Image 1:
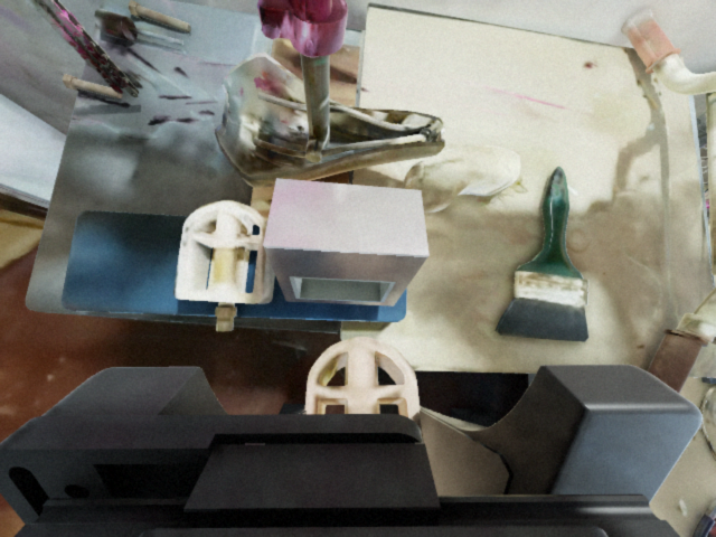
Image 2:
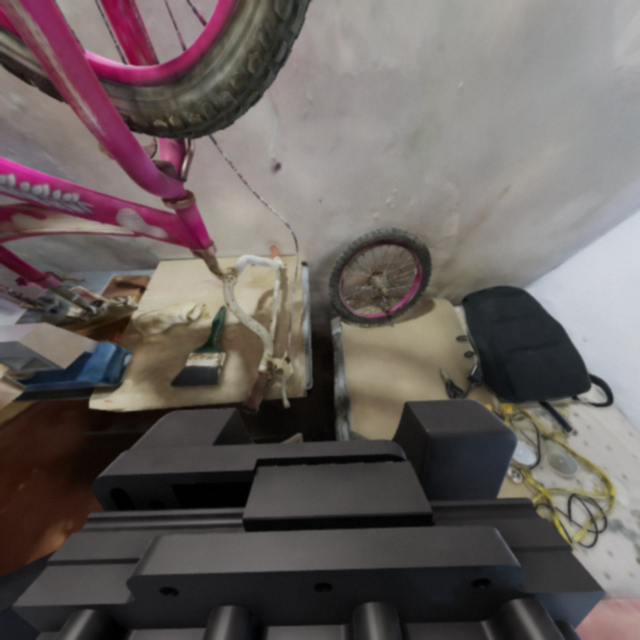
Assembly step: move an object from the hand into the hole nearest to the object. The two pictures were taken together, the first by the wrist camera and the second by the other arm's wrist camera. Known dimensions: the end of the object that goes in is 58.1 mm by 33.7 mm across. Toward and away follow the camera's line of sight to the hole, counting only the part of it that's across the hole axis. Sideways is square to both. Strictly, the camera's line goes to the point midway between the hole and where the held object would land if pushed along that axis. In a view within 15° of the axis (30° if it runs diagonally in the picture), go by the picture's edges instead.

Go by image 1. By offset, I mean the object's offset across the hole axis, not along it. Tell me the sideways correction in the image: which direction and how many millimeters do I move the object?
Left, 14 mm
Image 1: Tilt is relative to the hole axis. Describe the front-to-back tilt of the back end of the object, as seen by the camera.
Leaning toward the camera
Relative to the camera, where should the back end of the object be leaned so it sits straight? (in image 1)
Away from the camera
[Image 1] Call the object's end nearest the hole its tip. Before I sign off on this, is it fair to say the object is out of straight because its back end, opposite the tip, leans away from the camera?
No
